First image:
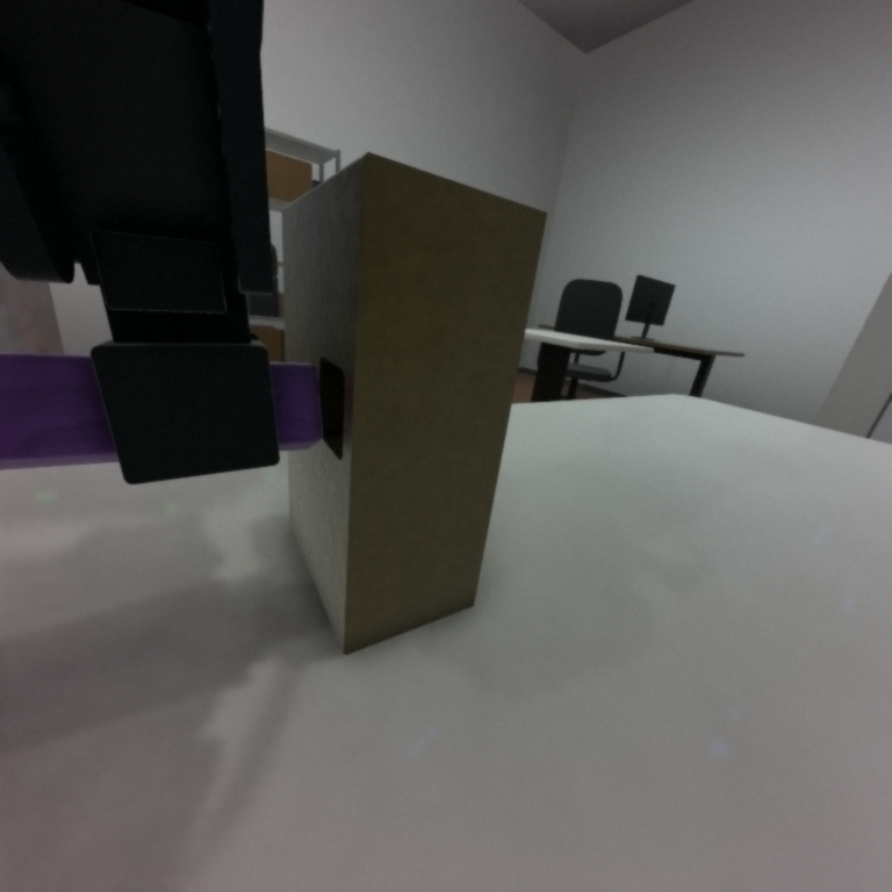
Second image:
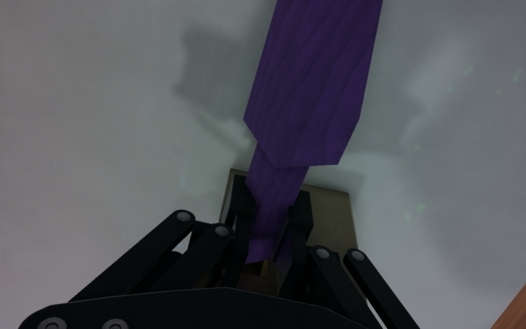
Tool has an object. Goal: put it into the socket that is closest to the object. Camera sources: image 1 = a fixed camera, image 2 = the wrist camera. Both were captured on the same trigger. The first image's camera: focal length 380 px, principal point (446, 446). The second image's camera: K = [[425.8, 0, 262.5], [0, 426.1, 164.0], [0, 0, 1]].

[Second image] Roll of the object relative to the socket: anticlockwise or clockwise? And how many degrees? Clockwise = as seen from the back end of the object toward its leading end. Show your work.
Across its leading end, its midline runs from (232, 251) to (264, 246)
Matched to the socket, that would run from (231, 244) to (265, 253)
So it's rolled about 28° anticlockwise
Final answer: Anticlockwise, 28 degrees
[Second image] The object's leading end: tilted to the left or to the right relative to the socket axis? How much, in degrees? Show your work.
Leading end at (248, 248)
50 mm back along its center line: (294, 124)
If it were straight, that would be at (283, 121)
The difference has a component of 11.6 px to the right
At about 3.71 px/mm, that's 11.6 / 3.71 = 3.1 mm
Its back end leans asin(3.1 / 50) = 4° that way, so its leading end points to the left
Final answer: Left, 4 degrees
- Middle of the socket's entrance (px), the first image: (330, 406)
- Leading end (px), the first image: (314, 408)
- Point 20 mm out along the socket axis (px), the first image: (196, 411)
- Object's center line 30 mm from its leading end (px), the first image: (86, 413)
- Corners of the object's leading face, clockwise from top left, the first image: (317, 361), (325, 441), (312, 449), (306, 381)
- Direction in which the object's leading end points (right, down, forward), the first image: [0.87, -0.07, 0.48]
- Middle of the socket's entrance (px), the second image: (246, 254)
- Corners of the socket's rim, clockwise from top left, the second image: (228, 234), (268, 242), (266, 277), (221, 268)
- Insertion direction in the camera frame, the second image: [-0.21, 0.80, 0.57]
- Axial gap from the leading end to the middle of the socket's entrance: 2.7 mm
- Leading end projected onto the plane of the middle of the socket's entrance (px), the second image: (246, 254)
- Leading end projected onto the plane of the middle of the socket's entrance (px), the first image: (330, 408)
